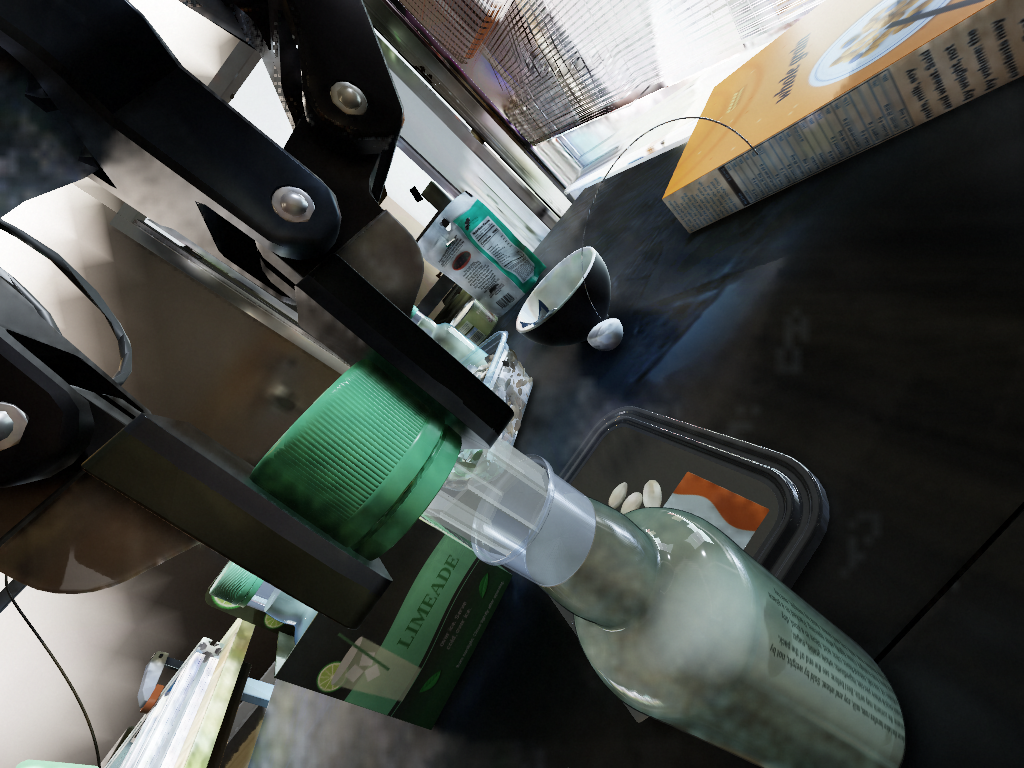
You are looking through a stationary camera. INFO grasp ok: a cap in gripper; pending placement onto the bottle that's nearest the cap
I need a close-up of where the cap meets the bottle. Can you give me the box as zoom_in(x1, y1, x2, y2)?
zoom_in(240, 360, 600, 720)
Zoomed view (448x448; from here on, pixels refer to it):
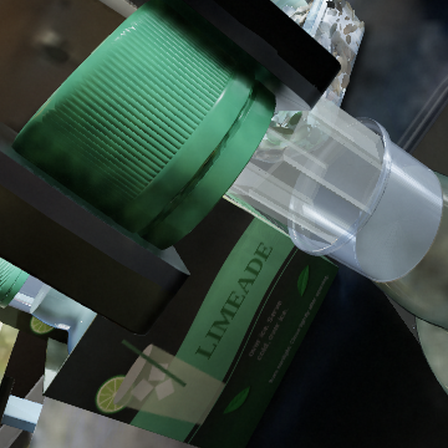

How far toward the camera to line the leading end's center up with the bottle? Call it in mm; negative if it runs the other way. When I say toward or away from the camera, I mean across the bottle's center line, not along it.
-8

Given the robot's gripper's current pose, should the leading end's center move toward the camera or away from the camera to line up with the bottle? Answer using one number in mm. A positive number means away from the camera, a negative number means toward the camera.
+8

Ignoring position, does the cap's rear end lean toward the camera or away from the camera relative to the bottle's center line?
Away

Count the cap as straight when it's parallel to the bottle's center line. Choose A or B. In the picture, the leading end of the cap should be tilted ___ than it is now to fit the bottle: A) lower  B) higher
B

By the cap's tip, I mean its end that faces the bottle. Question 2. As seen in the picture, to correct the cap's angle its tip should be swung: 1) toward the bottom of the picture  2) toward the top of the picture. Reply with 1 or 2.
2

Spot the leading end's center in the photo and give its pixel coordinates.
x=215, y=165

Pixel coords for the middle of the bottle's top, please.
x=267, y=136

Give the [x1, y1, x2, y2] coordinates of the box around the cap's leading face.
[151, 93, 277, 252]

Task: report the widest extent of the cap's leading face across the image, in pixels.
197

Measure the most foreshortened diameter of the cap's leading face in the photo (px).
45

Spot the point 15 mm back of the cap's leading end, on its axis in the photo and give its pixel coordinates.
x=125, y=97

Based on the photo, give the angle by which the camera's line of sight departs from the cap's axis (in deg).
76

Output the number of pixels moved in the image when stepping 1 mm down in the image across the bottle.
6.5

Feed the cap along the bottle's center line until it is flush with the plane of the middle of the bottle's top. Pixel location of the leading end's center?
x=257, y=190
